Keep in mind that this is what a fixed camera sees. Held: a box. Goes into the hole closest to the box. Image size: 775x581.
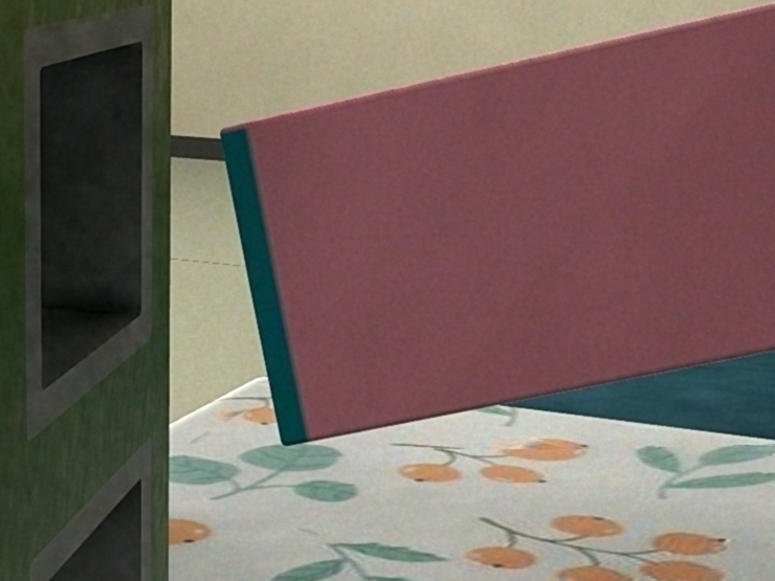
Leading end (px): (281,279)
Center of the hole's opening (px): (95,203)
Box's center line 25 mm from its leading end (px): (444,245)
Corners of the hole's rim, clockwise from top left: (38,65), (142,40), (141,314), (41,391)
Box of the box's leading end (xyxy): [212, 127, 339, 448]
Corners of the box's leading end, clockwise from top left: (212,127), (282,139), (339,406), (280,448)
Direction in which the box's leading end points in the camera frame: [-0.96, 0.20, 0.19]
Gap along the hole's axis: 29 mm
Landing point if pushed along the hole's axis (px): (97,269)
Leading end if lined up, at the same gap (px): (281,212)

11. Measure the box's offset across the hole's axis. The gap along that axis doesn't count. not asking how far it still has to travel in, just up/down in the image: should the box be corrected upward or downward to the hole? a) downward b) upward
b

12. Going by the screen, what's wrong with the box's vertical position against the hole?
It's low

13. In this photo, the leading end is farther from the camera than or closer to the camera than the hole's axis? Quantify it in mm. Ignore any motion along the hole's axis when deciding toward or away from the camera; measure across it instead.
3 mm farther

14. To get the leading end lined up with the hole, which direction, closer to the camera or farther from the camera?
Closer

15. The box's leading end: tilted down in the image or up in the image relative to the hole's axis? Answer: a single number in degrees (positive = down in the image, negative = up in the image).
14.8

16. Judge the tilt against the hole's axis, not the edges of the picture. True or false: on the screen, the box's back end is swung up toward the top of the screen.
True

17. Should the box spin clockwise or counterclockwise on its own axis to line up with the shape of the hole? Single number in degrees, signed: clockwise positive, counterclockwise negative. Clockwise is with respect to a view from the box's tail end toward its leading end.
-8.4

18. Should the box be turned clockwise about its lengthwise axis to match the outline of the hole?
No

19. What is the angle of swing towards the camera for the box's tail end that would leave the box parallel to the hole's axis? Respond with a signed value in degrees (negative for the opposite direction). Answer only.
-0.5

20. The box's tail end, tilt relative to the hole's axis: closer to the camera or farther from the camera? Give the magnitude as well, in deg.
0.5 degrees closer
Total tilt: 14.8 degrees
